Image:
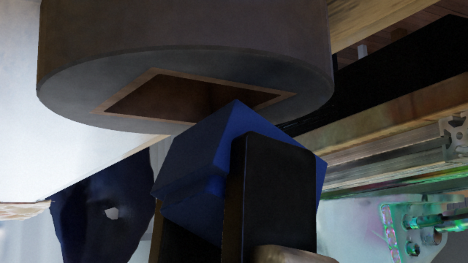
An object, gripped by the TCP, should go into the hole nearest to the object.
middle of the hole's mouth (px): (189, 103)
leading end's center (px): (247, 149)
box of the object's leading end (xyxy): [173, 97, 328, 190]
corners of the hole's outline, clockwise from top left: (102, 111), (158, 73), (281, 95), (210, 124)
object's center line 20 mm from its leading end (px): (226, 213)
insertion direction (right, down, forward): [-0.04, -0.97, 0.23]
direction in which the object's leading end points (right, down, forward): [0.28, -0.79, 0.54]
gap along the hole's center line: 9.7 mm
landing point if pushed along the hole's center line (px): (246, 115)
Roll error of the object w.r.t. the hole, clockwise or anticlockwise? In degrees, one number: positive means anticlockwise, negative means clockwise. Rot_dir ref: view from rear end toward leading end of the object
0
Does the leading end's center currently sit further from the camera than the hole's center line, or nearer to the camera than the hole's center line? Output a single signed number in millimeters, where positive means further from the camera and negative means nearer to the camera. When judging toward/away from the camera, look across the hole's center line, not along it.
13.9
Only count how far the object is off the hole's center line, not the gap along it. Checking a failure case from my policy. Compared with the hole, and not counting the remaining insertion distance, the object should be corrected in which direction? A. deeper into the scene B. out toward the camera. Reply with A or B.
B
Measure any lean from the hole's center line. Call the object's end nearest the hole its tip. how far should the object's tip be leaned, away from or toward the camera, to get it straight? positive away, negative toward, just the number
-21°
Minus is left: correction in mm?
-15.0 mm
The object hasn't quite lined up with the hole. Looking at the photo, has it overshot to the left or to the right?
It has overshot to the right.
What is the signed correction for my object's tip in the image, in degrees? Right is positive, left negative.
-19°
